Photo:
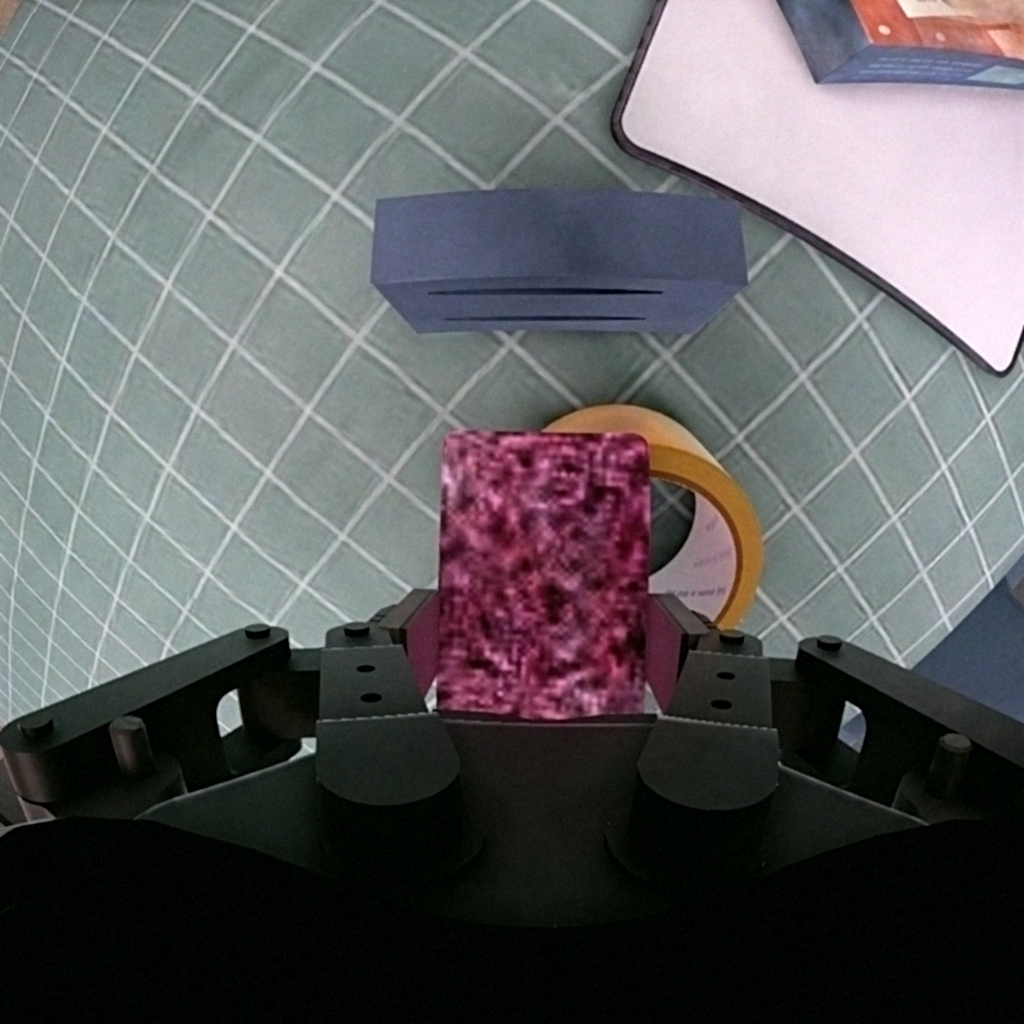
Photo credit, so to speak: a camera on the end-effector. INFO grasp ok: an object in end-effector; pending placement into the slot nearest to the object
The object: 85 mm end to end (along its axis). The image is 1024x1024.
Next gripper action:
Tilt the object's tail end 10° away from the camera, pivoting on its leading end. Shift the object 2.6 mm away from the camera. Then push it straight in.
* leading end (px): (546, 431)
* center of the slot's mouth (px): (545, 318)
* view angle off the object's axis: 75°
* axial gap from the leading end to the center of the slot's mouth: 32.4 mm
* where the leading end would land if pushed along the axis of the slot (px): (545, 315)
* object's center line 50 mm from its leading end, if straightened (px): (545, 614)
